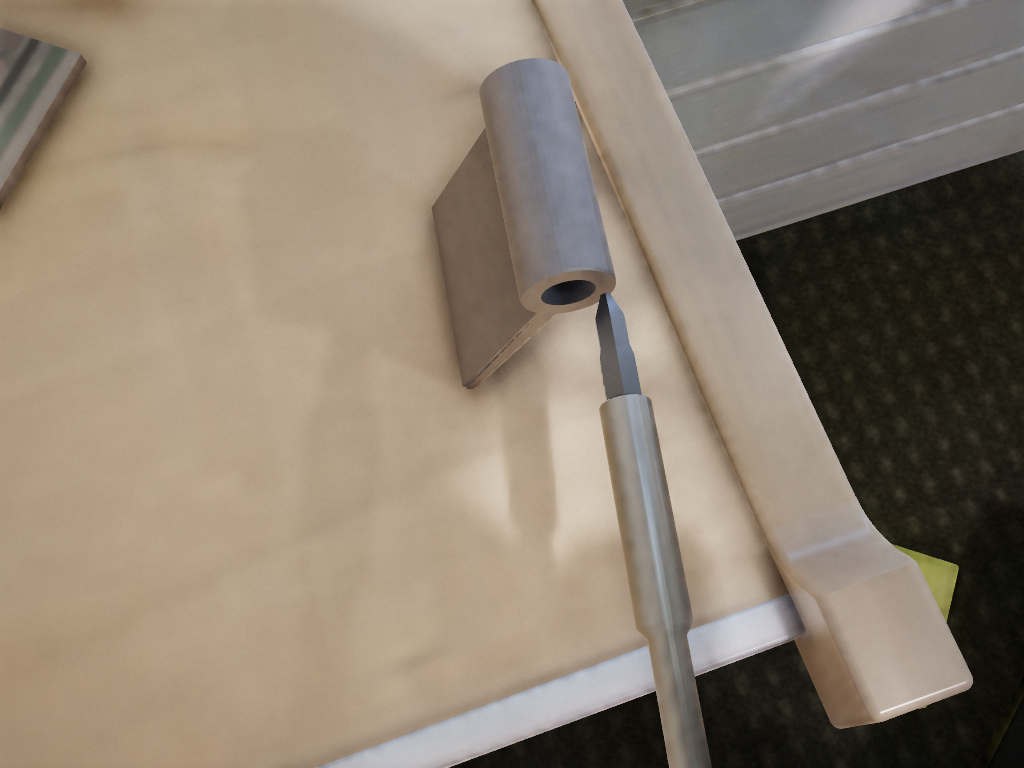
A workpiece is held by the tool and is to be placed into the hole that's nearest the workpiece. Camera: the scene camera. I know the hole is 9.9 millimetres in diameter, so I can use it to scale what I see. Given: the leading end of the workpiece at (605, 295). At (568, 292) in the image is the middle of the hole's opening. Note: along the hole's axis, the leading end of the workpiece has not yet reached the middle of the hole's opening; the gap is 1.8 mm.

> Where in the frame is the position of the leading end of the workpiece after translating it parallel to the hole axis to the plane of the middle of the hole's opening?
(603, 286)

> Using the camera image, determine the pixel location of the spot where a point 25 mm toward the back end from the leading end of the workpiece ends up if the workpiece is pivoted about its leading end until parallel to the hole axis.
(635, 428)

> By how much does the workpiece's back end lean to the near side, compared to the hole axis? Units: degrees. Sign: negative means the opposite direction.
6

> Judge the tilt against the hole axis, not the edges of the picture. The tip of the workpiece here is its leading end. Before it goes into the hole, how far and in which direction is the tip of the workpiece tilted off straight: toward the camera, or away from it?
6° away from the camera

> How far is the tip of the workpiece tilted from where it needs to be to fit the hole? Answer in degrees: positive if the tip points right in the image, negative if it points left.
+2°

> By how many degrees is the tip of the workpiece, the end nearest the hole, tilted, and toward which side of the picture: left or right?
2° to the right

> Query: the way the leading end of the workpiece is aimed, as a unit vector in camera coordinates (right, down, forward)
[-0.12, -0.89, 0.44]

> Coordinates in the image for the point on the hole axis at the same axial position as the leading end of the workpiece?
(570, 302)
